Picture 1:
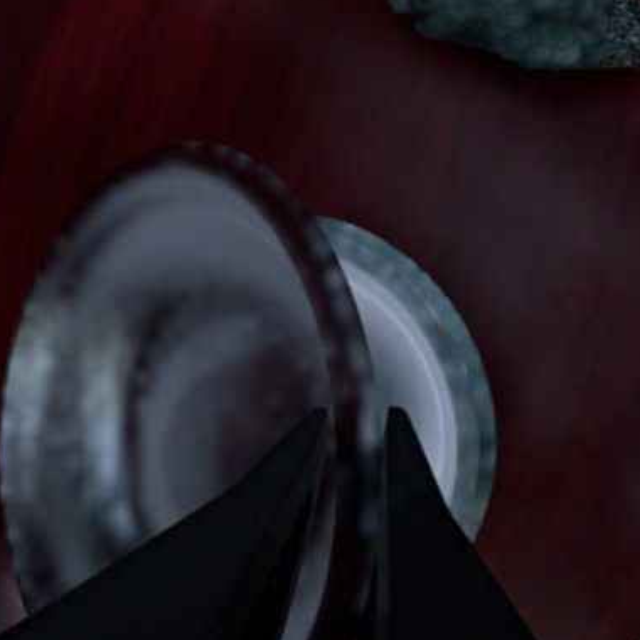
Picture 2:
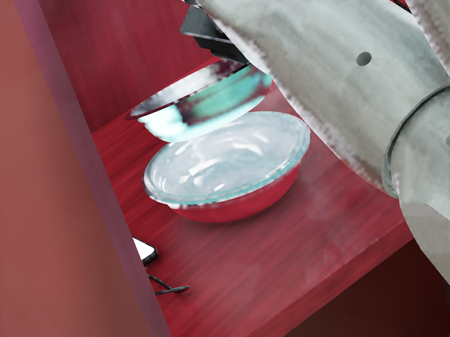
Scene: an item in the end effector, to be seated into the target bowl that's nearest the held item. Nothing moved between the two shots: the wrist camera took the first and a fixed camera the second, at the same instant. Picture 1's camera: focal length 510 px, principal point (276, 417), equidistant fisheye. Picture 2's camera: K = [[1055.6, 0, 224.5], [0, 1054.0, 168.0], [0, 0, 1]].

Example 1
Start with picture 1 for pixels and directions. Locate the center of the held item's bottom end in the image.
(217, 456)

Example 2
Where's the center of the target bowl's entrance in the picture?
(253, 443)

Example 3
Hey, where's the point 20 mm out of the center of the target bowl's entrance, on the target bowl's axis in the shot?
(227, 453)

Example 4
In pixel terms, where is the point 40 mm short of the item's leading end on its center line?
(114, 458)

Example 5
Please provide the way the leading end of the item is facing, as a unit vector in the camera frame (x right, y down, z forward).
[0.66, 0.03, 0.75]

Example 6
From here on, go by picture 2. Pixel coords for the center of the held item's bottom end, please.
(220, 119)

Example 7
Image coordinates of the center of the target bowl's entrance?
(223, 152)

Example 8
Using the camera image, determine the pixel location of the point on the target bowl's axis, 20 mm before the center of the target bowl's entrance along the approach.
(217, 136)

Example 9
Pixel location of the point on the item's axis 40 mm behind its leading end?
(202, 85)

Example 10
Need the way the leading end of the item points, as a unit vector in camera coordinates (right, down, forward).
[0.44, 0.87, 0.19]

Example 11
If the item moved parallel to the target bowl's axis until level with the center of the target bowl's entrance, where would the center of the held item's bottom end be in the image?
(230, 150)

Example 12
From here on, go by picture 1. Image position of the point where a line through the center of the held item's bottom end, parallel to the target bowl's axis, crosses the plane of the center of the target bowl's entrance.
(269, 435)

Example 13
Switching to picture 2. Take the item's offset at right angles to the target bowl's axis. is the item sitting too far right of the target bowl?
yes

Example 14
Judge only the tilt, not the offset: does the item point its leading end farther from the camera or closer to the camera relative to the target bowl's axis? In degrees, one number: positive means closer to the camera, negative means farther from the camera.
16

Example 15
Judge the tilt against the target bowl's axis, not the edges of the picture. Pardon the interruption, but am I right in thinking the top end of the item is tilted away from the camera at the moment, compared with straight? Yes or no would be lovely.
Yes

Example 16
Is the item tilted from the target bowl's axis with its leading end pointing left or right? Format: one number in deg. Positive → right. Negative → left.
8

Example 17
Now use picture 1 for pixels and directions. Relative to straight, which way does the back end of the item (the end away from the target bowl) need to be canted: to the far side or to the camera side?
Camera side

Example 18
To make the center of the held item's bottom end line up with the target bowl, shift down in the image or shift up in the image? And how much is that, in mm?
down, 0.4 mm

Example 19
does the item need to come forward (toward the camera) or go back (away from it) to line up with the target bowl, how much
back, 8.0 mm
